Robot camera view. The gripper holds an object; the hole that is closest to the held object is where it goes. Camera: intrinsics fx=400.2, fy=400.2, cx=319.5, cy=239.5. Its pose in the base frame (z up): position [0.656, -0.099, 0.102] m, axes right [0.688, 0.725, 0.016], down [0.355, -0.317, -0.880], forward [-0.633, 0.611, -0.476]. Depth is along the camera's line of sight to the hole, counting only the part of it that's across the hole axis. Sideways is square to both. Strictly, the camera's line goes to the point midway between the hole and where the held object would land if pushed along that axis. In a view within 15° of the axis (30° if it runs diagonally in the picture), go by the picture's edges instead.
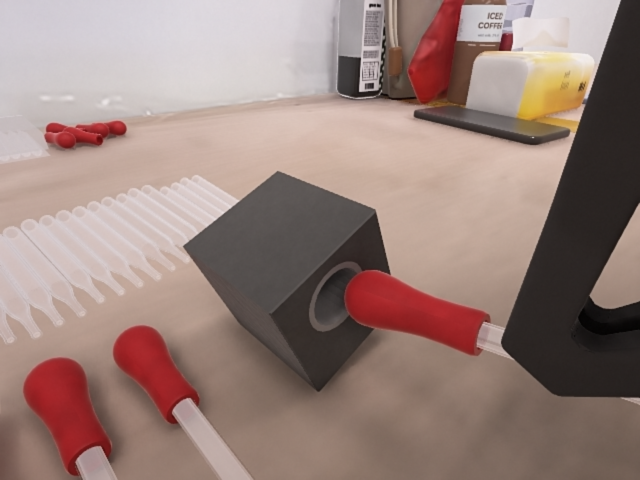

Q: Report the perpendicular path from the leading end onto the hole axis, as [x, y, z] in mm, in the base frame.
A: [0.0, -3.6, -1.2]
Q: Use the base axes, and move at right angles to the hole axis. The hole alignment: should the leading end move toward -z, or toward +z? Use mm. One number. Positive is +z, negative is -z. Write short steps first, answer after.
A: Move toward the bottom of the picture ≈ 3.3 mm, along [0.00, -0.70, -0.72]
Move further from the camera ≈ -1.7 mm, along [0.00, 0.72, -0.70]
z: 3.3 × -0.72 + -1.7 × -0.7 = -1.2 mm
Answer: -1.2
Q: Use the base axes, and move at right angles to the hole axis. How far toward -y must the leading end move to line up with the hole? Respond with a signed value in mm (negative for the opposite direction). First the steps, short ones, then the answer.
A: Move toward the bottom of the picture ≈ 3.3 mm, along [0.00, -0.70, -0.72]
Move further from the camera ≈ -1.7 mm, along [0.00, 0.72, -0.70]
y: 3.3 × -0.7 + -1.7 × 0.72 = -3.5 mm
Answer: 3.5
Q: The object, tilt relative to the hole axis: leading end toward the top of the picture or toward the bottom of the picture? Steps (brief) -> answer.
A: Leading end at [350, 290]
30 mm back along its center line: [450, 324]
If it were straight, that would be at [442, 345]
The difference has a component of 22.2 px toward the top of the picture
At about 4.18 px/mm, that's 22.2 / 4.18 = 5.3 mm
Its tail end leans asin(5.3 / 30) = 10° that way, so its leading end points toward the bottom of the picture
Answer: down
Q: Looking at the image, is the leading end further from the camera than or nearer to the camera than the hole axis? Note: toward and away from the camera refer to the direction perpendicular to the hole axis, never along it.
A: further
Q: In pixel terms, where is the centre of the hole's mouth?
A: [337, 296]
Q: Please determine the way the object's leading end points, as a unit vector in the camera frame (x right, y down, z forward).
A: [-0.76, -0.19, 0.63]
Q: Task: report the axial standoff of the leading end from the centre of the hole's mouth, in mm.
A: 1.4 mm
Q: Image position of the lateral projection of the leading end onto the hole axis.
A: [341, 299]
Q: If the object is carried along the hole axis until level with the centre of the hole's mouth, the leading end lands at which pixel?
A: [346, 288]
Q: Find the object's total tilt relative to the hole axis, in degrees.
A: 10 degrees
